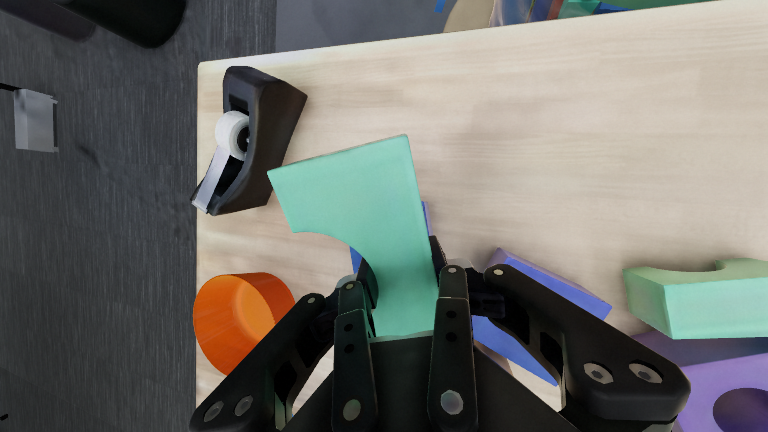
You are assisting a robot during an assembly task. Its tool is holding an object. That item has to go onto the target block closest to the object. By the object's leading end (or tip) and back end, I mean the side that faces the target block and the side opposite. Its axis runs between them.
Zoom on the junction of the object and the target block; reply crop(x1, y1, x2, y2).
crop(150, 40, 520, 410)
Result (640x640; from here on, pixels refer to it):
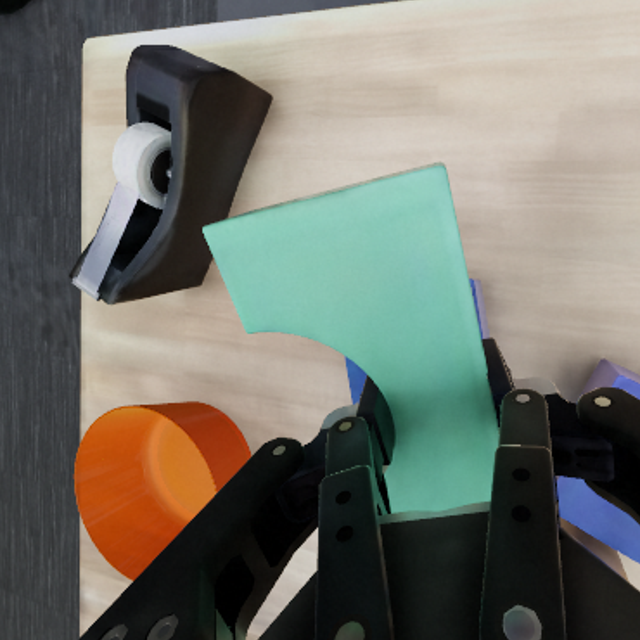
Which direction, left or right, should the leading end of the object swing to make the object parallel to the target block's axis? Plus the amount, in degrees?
11° right
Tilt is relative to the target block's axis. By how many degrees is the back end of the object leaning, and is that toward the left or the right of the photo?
11°, toward the right.
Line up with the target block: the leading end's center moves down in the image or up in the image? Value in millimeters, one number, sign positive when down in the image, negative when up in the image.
7
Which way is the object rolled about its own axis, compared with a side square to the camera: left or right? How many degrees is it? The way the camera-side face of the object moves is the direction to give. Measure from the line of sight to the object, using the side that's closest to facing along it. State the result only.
24° left
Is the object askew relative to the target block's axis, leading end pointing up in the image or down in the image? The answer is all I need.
Up
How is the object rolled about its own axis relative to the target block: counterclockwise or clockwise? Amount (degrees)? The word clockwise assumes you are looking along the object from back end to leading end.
1° counterclockwise
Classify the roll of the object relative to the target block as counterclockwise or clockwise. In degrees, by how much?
1° counterclockwise
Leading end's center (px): (396, 361)
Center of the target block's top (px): (412, 360)
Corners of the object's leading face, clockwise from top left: (253, 209), (444, 159), (509, 481), (362, 499)
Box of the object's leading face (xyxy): [253, 159, 509, 499]
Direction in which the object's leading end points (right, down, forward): [0.07, -0.36, 0.93]
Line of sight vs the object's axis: 30°
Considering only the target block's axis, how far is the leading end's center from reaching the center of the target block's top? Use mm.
Unclear from this far: about 16 to 37 mm. A closer look would settle it.
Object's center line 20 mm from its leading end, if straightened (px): (380, 371)
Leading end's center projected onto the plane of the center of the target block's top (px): (415, 348)
